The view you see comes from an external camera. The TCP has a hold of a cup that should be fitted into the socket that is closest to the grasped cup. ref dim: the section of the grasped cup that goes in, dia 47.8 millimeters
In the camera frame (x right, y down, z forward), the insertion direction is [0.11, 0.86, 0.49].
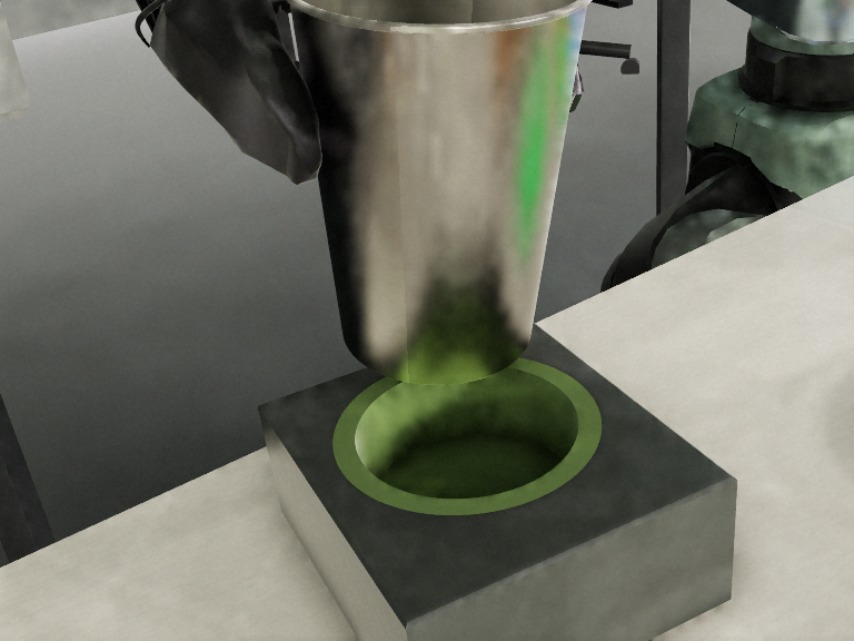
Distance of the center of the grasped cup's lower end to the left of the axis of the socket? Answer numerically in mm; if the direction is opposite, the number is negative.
4.2
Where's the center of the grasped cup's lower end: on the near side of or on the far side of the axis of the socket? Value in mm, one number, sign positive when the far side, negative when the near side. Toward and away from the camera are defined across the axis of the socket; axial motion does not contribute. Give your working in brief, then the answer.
Bottom at (436, 331), socket at (465, 426)
Gap along the axis ≈ 9.8 mm
Pushed straight in, it lands at (440, 366)
Its miss has a component of 61.7 px to the far side
Scale that way ≈ 2.42 px/mm
Offset = 61.7 / 2.42 = 25.5 mm
Answer: 25.5
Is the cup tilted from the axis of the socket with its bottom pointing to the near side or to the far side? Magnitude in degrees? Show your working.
If it were straight, the cup would be seen about 60° from end-on
It's seen about 56° from end-on
Its top leans 60 - 56 = 4° to the near side, so its bottom points to the far side
Answer: Far side, 4 deg
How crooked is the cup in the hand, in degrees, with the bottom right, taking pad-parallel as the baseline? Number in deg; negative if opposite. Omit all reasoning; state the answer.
-1
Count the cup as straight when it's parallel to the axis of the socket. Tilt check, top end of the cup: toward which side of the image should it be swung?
Left
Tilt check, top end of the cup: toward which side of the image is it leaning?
Right
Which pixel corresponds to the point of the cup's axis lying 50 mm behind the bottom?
(437, 134)
